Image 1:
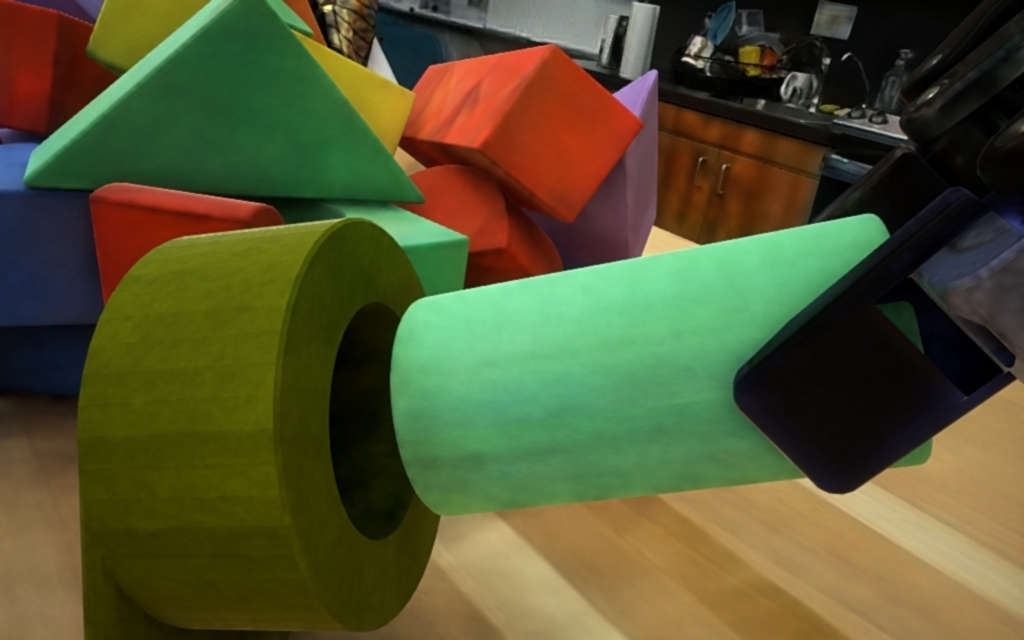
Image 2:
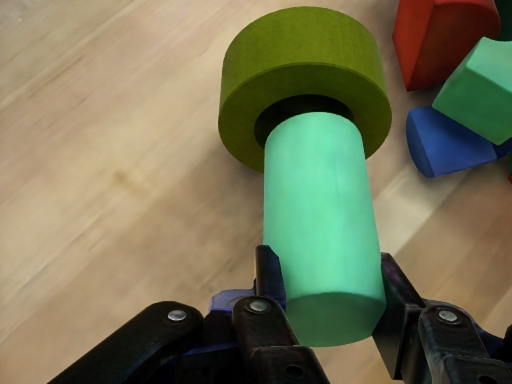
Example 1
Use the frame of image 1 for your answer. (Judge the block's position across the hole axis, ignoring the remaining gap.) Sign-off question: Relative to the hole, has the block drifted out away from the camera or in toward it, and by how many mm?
Out away from the camera, 2 mm

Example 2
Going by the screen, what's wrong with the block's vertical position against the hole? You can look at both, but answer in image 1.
It's high

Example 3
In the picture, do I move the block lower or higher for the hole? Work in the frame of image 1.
Move it lower in the picture.

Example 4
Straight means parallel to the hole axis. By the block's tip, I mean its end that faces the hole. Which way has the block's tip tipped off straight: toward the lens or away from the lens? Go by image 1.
Away from the lens, by 2.7°.

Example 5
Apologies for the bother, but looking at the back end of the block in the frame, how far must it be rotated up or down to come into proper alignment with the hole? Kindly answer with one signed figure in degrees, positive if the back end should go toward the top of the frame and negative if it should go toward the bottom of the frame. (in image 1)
-5.2°
